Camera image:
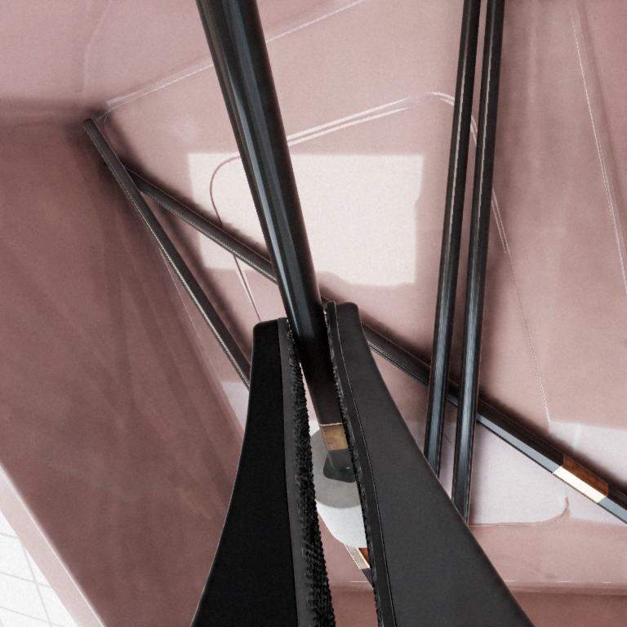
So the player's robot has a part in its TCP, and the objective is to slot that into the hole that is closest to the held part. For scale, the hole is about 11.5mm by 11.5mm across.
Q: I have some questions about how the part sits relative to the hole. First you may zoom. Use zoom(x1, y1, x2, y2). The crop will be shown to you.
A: zoom(290, 390, 390, 490)
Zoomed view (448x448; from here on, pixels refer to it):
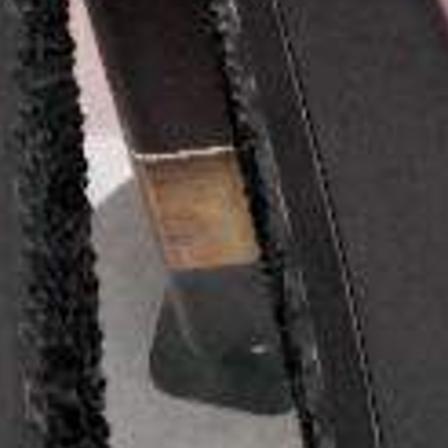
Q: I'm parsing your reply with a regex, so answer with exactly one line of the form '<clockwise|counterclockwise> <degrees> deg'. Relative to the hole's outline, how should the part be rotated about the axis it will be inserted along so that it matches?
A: clockwise 19 deg
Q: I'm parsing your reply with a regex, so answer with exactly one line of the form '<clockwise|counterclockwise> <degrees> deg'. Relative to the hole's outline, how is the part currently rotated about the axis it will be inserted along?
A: counterclockwise 19 deg
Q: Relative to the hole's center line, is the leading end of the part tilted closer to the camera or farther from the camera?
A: Farther
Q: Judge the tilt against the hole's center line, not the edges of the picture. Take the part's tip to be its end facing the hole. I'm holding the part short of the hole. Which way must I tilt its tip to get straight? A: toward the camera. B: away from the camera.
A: A
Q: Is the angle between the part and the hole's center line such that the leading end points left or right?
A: Left
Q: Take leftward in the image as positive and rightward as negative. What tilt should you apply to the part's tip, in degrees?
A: -2°
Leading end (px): (232, 303)
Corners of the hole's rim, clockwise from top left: (179, 236), (335, 265), (299, 423), (139, 390)
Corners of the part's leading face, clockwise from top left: (177, 259), (277, 247), (288, 347), (187, 359)
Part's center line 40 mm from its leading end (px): (175, 76)
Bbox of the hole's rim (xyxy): [139, 236, 335, 423]
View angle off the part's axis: 18°
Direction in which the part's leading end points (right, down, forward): [0.12, 0.52, 0.85]
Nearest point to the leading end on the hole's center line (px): (231, 309)
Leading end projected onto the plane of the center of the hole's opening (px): (239, 320)
